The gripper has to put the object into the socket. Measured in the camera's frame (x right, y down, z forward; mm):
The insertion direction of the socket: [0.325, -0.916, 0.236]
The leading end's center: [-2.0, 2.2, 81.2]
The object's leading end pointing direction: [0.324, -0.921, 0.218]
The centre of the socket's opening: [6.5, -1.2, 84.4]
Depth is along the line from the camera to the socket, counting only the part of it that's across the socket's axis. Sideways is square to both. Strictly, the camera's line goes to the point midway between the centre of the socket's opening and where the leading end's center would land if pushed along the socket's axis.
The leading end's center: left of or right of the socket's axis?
Left
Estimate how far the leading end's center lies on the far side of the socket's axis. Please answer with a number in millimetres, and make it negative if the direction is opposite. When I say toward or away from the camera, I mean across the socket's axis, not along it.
-1.9
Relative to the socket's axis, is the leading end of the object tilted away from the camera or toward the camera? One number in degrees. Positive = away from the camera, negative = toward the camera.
-1
